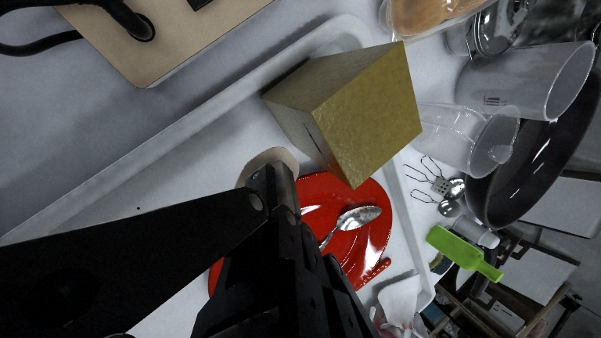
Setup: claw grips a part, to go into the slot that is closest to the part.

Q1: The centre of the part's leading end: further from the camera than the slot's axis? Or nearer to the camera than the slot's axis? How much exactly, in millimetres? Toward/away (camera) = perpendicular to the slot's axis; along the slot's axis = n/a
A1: Hard to tell from this view: probably between 15.0 mm nearer and 3.0 mm nearer. I'd look again from closer, or from another side.
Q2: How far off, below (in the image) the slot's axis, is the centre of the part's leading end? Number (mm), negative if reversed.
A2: -5.9
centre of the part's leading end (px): (292, 155)
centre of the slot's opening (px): (317, 147)
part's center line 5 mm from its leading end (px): (286, 161)
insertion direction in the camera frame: [0.77, -0.63, 0.09]
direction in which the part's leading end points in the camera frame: [0.72, -0.69, 0.09]
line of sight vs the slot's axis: 77 deg
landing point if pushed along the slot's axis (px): (313, 138)
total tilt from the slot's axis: 4 deg
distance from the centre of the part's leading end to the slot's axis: 9.3 mm
